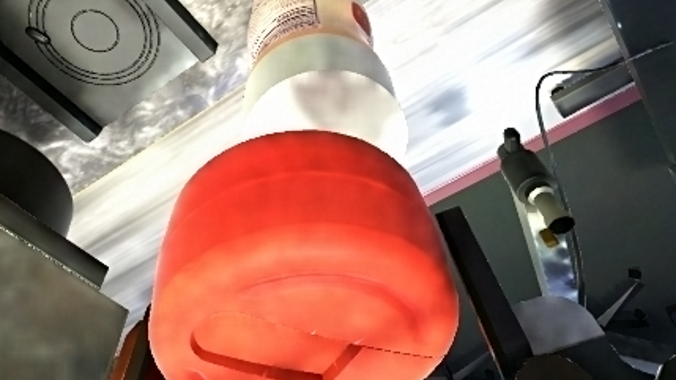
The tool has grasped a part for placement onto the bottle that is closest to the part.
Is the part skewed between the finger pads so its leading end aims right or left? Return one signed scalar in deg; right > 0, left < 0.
0
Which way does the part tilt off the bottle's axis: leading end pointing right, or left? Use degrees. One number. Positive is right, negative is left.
-1
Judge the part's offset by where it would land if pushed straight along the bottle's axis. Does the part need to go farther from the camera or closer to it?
Farther from the camera, by 6.9 mm.
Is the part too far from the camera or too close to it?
Too close to the camera, by 6.9 mm.
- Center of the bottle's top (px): (324, 145)
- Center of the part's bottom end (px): (298, 234)
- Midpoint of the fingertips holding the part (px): (309, 249)
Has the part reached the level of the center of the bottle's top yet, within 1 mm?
No
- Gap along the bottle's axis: 46.9 mm
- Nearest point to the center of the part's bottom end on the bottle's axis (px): (336, 247)
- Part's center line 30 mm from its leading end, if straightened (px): (301, 343)
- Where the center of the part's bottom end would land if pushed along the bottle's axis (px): (295, 133)
